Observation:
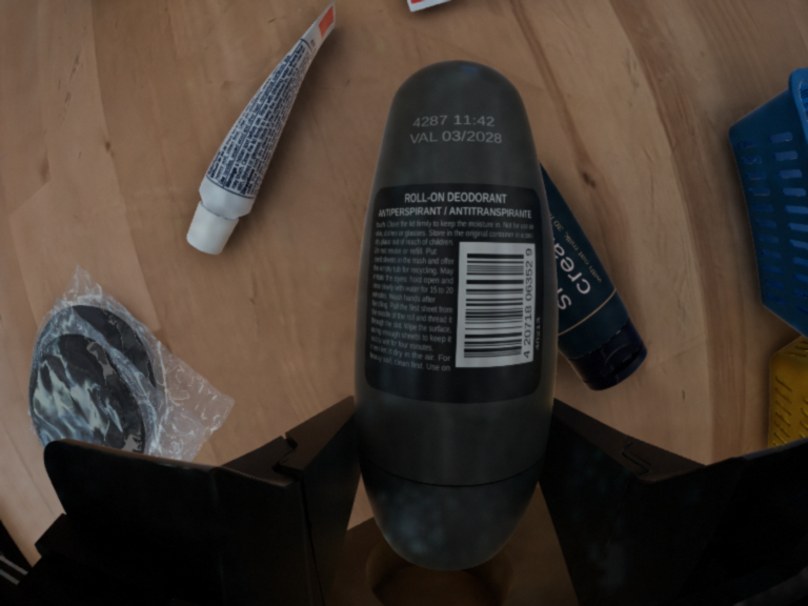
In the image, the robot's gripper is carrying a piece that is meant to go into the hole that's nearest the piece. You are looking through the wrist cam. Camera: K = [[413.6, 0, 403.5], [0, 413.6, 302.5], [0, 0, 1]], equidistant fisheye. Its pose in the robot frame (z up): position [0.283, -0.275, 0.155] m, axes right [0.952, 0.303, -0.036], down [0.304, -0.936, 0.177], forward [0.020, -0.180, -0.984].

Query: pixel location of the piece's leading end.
(446, 533)

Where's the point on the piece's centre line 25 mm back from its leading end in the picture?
(450, 454)

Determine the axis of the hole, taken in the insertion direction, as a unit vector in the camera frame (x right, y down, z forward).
[-0.06, 0.98, 0.18]

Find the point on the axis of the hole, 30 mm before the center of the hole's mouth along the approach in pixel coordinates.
(452, 491)

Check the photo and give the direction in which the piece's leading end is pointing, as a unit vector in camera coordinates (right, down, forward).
[0.00, 0.99, 0.15]

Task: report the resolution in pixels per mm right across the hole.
3.4

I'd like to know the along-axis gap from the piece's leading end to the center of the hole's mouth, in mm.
18.1

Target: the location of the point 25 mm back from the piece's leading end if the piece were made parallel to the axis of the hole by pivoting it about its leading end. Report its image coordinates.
(457, 455)

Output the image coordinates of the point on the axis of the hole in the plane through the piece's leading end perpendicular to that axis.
(447, 525)

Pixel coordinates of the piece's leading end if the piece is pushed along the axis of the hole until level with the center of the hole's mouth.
(439, 576)

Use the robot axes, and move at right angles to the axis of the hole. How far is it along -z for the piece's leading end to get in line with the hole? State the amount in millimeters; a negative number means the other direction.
3.3

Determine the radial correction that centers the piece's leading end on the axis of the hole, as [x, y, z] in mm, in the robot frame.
[0.5, 0.1, -3.3]

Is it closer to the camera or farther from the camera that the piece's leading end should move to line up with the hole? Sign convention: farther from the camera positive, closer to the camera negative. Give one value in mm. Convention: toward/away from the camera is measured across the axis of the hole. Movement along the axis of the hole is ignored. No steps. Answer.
3.3

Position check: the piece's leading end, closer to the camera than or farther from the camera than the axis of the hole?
Closer

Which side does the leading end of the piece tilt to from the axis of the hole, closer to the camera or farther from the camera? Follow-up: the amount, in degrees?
1° closer

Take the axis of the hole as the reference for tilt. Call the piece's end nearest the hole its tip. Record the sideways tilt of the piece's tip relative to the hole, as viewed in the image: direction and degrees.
Right, 3°

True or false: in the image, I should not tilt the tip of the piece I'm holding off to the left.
False

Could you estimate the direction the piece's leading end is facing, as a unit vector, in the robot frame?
[0.30, -0.95, 0.03]

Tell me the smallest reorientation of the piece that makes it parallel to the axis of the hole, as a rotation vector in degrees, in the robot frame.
[2, 0, -3]
